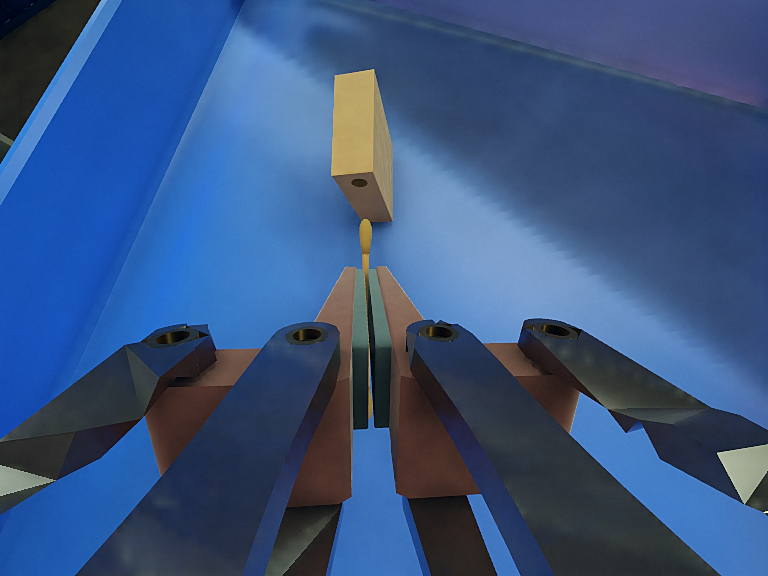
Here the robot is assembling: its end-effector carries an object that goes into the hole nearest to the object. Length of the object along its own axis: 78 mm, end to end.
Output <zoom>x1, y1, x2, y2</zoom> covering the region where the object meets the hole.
<zoom>250, 150, 410, 310</zoom>
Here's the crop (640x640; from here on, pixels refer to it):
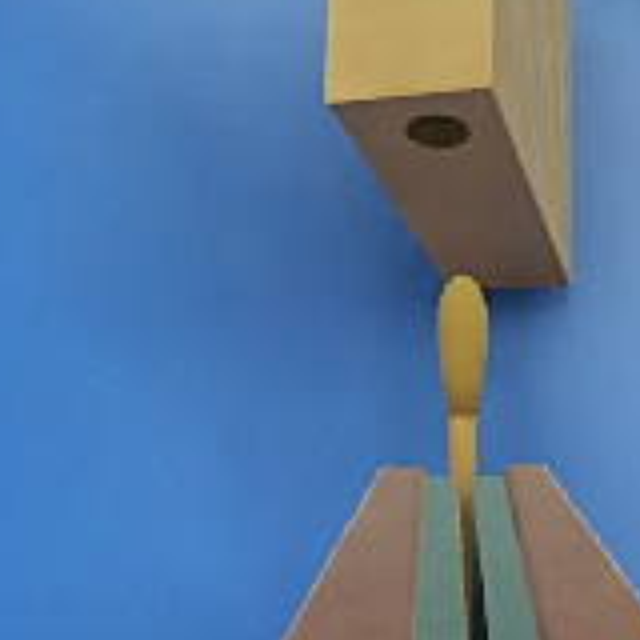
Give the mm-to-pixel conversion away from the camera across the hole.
5.5
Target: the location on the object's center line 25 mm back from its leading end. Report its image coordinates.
(463, 538)
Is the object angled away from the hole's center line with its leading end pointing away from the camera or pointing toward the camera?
toward
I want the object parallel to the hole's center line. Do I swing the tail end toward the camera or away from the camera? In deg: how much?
toward, 11 degrees
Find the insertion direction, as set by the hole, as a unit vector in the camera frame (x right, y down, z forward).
[0.00, -0.99, 0.16]
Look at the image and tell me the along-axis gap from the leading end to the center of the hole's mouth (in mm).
13 mm
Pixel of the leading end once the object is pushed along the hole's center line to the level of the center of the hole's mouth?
(464, 153)
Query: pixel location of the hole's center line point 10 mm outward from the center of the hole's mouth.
(436, 232)
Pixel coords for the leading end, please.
(462, 277)
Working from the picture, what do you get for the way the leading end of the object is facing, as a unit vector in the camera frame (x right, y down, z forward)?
[0.00, -1.00, -0.03]
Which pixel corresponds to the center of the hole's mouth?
(437, 131)
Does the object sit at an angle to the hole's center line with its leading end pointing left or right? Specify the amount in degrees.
left, 1 degree
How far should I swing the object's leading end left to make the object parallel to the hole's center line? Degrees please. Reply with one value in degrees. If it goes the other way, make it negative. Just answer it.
-1
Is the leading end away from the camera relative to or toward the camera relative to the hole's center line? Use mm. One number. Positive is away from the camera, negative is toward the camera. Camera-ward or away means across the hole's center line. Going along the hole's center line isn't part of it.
4
